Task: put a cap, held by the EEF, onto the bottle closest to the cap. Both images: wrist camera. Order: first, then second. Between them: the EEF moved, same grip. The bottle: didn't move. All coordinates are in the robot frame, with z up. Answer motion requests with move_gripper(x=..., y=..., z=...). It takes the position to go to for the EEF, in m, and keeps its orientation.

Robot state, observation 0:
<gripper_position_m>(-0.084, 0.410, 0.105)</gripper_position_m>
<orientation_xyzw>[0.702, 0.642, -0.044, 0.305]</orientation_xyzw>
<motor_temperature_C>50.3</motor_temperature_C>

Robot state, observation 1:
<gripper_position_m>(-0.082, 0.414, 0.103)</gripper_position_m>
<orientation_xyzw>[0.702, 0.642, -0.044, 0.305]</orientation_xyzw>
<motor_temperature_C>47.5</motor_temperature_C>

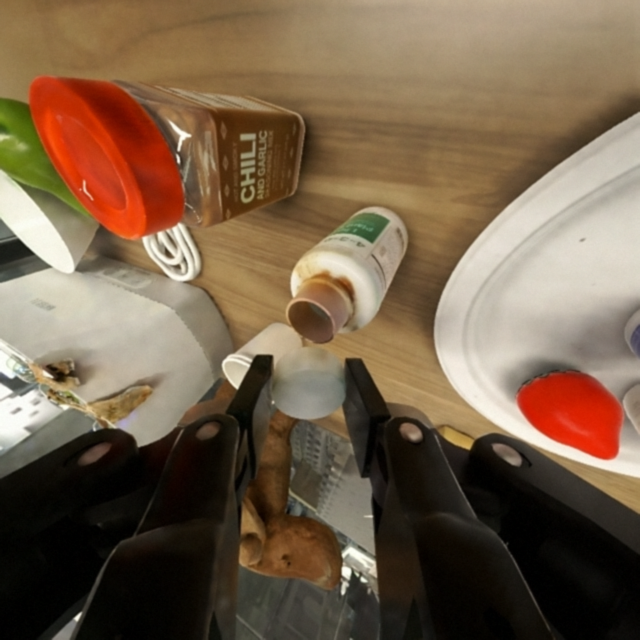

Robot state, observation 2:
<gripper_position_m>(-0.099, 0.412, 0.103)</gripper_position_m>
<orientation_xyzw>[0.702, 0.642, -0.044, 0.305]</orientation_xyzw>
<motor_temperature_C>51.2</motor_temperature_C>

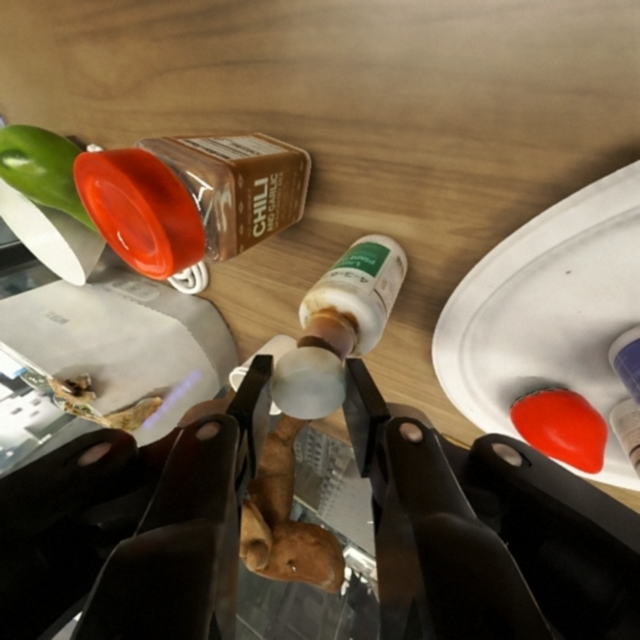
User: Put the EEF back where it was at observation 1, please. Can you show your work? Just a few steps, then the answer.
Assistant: Now at (-0.099, 0.412, 0.103)
Move by (0.017, 0.002, 0.000)
x: -0.099 + 0.017 = -0.082
y: 0.412 + 0.002 = 0.414
z: 0.103 + 0.000 = 0.103
Final answer: move_gripper(x=-0.082, y=0.414, z=0.103)

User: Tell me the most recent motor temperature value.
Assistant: 51.2 C
